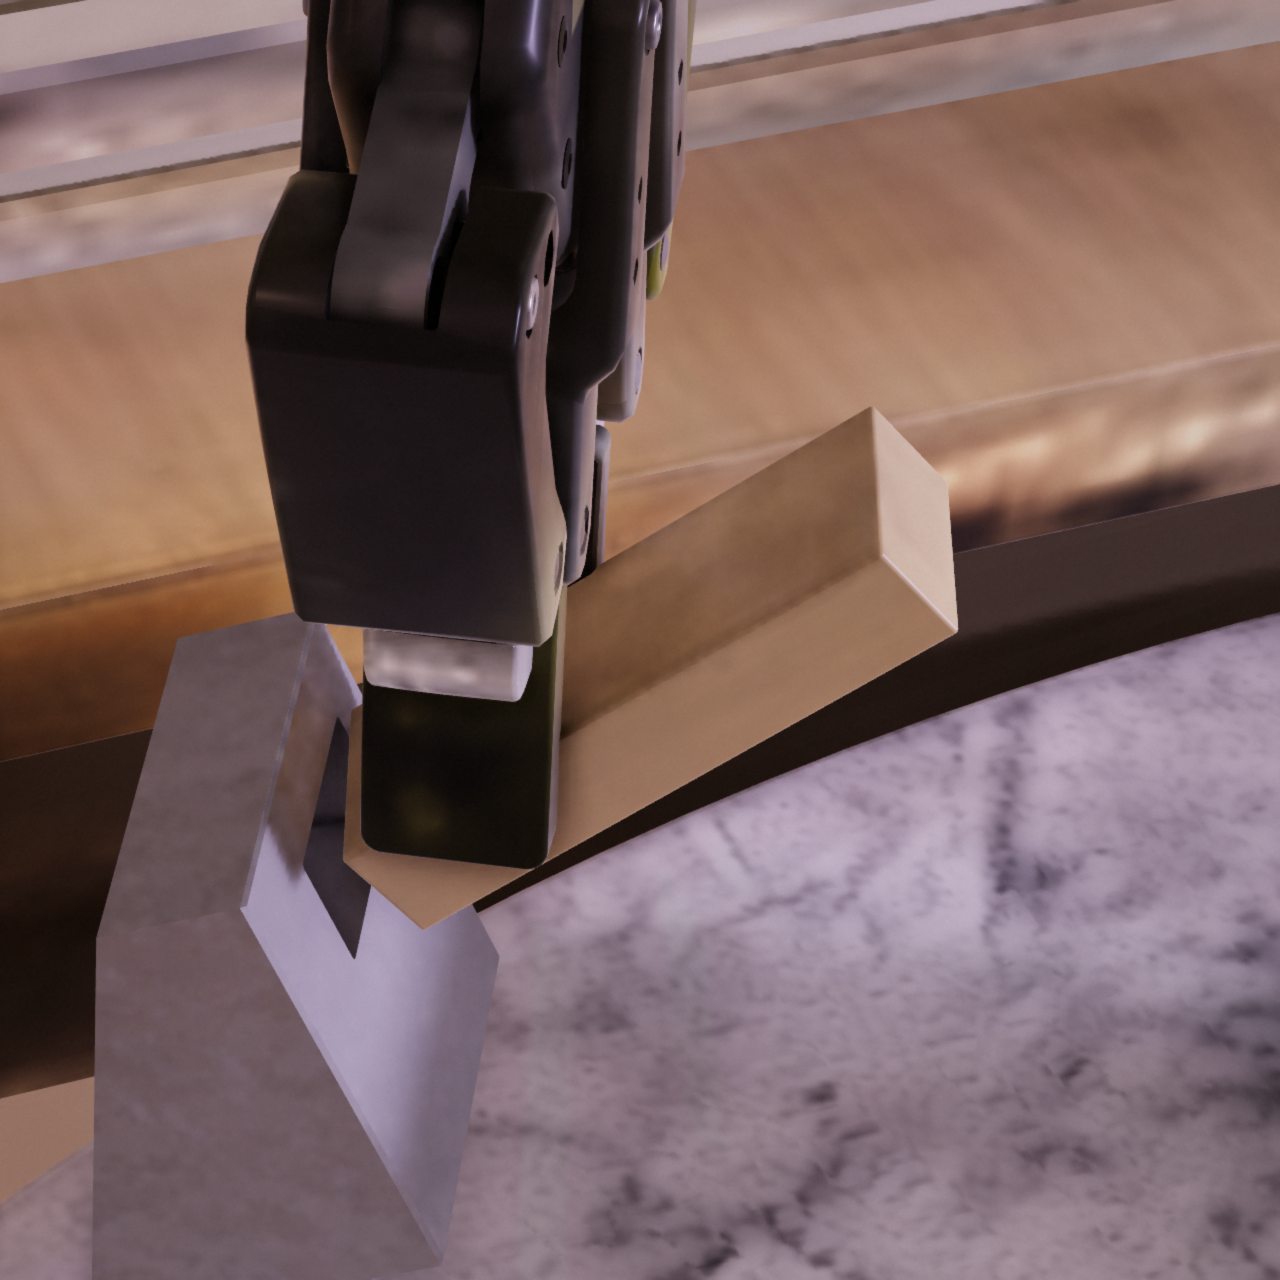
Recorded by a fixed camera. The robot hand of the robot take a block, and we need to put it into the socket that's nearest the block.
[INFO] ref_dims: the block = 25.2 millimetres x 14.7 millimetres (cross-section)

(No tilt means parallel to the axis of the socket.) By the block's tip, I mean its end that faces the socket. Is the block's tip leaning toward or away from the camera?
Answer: It's leaning away from the camera.

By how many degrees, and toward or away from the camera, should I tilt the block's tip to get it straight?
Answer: 8 degrees, toward the camera.

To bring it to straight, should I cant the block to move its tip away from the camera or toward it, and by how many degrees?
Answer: Tip toward the camera, 8°

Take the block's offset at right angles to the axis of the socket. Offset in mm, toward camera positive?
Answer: -1.4 mm

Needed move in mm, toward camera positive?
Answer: 1.4 mm

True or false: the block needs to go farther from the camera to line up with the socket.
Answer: False

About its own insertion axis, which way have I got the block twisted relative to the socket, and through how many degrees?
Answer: Counterclockwise, through 5 degrees.

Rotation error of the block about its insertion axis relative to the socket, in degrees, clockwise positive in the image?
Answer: -5

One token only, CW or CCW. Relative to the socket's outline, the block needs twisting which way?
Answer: CW

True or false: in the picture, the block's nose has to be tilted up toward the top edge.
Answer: True

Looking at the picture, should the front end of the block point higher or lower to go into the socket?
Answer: higher

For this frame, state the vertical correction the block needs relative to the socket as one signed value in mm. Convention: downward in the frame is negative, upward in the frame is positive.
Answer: -1.0 mm

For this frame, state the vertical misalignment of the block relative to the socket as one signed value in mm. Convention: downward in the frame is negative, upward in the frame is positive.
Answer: +1.0 mm
